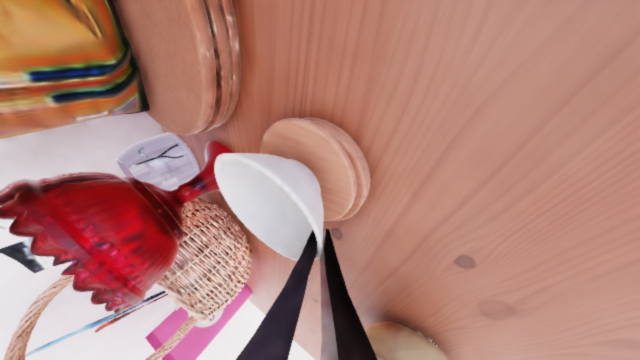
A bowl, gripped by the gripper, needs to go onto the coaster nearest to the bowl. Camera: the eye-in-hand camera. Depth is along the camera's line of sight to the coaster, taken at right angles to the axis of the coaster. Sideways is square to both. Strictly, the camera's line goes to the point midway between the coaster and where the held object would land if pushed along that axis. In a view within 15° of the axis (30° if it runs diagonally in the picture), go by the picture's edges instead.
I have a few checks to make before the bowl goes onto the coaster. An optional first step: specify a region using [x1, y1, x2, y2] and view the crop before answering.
[210, 90, 390, 270]
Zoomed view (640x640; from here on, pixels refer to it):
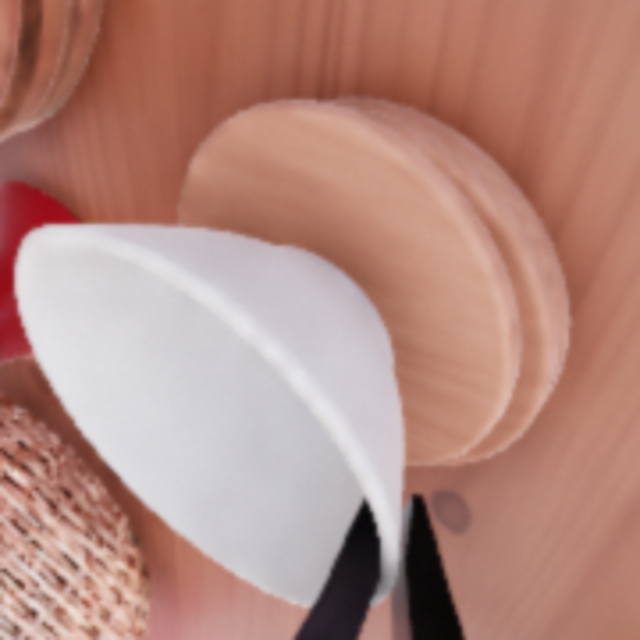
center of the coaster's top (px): [323, 309]
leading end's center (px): [315, 325]
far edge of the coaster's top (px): [241, 378]
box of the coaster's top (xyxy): [176, 108, 510, 467]
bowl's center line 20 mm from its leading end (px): [254, 382]
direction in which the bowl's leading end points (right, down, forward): [0.53, -0.56, 0.64]
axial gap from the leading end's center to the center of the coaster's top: 3.3 mm
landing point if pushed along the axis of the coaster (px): [324, 318]

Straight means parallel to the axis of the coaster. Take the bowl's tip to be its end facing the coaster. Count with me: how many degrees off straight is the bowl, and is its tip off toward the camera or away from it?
4 degrees, toward the camera.

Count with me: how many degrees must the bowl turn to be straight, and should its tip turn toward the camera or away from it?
4 degrees, away from the camera.

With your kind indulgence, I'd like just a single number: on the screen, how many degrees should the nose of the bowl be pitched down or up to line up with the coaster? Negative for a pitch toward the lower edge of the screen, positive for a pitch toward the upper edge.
-3°

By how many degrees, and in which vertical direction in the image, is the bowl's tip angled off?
3° up

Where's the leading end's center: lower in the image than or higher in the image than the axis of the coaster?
lower
